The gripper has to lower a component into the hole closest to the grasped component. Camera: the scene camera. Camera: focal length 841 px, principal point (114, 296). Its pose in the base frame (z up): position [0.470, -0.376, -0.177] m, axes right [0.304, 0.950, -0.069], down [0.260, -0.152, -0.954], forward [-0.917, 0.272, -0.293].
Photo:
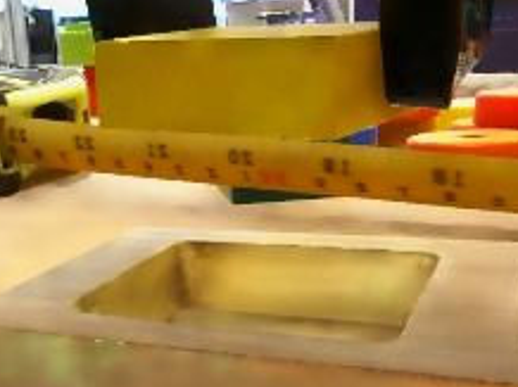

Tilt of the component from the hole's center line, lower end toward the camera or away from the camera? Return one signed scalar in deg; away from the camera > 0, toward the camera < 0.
3
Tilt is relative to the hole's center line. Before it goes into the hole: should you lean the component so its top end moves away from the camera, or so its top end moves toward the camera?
away
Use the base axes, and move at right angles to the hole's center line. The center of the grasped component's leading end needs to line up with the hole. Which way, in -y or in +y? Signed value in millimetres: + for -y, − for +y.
1.3
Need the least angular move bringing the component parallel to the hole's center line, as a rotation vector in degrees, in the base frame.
[0, -3, 0]
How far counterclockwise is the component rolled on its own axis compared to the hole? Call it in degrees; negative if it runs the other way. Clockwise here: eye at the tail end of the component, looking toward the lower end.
-12
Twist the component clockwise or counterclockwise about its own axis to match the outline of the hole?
counterclockwise
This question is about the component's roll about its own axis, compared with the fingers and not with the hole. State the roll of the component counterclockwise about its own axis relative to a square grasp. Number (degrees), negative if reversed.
-4
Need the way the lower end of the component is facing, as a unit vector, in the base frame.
[-0.05, 0.01, -1.00]
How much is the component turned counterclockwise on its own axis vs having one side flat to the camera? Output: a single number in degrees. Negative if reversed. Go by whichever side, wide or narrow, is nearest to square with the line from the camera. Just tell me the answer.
-29
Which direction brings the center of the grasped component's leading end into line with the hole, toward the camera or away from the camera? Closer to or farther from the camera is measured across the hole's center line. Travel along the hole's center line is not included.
toward
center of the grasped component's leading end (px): (262, 118)
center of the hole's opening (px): (263, 281)
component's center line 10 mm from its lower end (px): (261, 35)
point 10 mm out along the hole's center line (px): (261, 205)
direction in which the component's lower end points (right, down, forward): [0.06, 0.94, 0.34]
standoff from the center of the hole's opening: 20.6 mm
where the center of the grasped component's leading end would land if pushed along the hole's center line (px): (264, 276)
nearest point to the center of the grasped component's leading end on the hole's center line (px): (260, 120)
